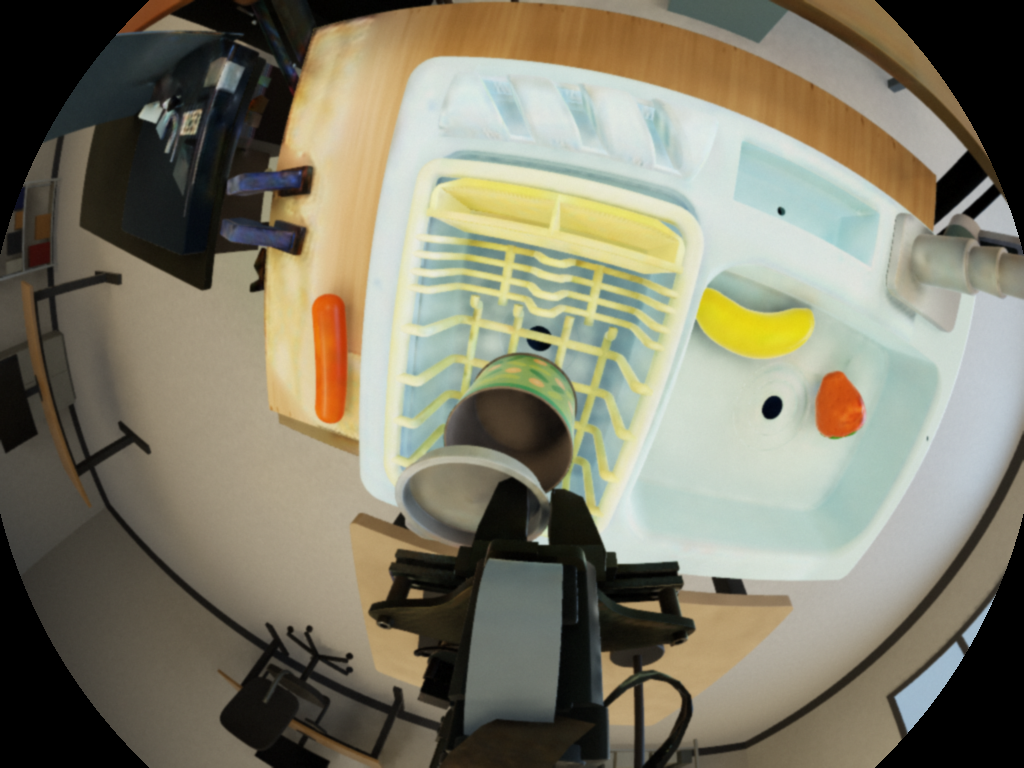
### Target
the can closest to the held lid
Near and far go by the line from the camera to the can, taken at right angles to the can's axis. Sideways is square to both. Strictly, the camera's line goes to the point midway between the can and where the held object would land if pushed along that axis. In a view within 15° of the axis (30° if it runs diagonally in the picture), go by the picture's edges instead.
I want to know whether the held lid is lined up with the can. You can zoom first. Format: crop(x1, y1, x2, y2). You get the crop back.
crop(310, 280, 620, 590)
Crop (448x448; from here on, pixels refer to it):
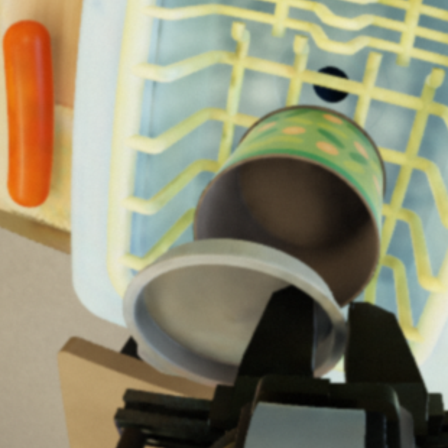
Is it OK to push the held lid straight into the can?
No. Swing the held lid's rear end 9° left and 11° closer to the camera, pivoting on its leading end. Move the held lid 6 mm right and 11 mm closer to the camera. Then guide it straight in.
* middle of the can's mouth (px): (283, 243)
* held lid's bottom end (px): (237, 308)
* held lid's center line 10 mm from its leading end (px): (232, 334)
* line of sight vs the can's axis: 32°
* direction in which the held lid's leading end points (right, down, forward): [0.08, -0.55, 0.83]
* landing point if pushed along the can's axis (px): (258, 263)
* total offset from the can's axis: 13 mm
